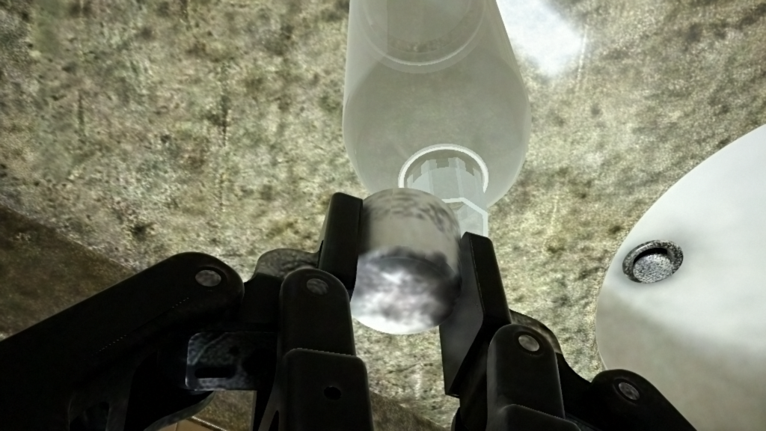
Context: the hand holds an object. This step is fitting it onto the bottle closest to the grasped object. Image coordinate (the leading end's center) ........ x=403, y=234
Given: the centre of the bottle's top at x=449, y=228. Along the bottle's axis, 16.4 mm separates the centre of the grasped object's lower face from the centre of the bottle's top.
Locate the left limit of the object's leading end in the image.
x=347, y=236
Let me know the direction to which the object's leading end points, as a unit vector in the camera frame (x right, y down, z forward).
[0.07, -0.61, 0.79]
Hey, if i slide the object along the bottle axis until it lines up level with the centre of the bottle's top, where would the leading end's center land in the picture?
x=401, y=193
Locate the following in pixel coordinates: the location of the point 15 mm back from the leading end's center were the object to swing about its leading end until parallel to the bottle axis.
x=405, y=276
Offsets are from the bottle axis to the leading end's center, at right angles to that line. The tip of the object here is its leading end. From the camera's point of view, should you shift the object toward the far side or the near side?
The far side
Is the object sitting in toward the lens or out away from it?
in
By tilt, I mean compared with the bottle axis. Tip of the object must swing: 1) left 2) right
1
